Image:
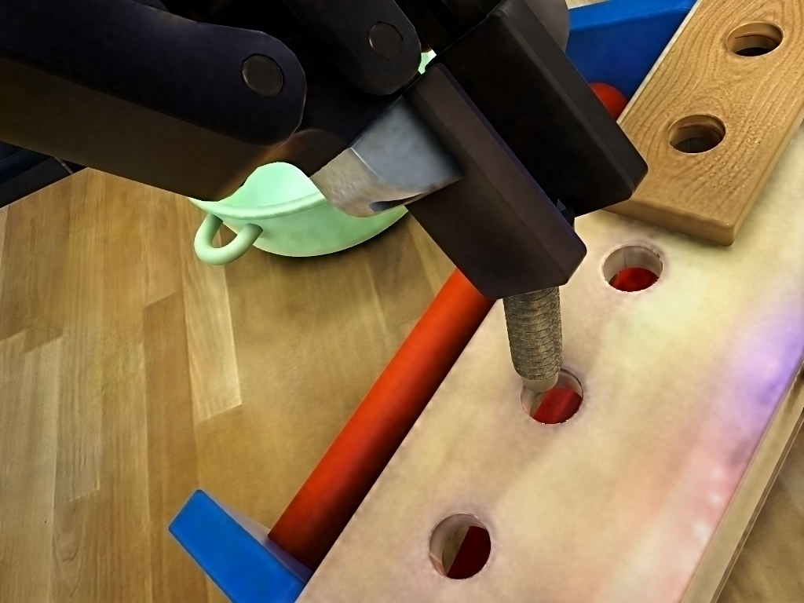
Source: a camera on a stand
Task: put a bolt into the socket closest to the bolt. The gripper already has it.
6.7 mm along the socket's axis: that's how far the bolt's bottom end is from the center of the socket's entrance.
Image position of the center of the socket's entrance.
(551, 395)
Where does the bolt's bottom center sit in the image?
(539, 378)
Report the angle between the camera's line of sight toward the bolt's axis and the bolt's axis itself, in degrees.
34
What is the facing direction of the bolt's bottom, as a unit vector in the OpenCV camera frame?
[0.21, 0.64, 0.74]
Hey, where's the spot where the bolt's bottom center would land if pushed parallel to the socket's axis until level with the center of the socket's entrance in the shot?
(544, 390)
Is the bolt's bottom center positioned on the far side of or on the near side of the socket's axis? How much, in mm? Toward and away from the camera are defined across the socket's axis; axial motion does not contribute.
2 mm to the far side
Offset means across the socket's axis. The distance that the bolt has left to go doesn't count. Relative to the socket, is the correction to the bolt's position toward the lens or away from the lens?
Toward the lens
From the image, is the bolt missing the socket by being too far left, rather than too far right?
Yes
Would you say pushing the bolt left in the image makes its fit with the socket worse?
Yes
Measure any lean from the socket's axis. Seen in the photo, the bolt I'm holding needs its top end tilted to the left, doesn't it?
Yes
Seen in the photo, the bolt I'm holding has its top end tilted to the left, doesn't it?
No
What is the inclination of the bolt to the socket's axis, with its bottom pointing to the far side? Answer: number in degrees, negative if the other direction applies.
-6
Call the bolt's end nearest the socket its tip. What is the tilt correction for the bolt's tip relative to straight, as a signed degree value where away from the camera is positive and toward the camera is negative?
+6°
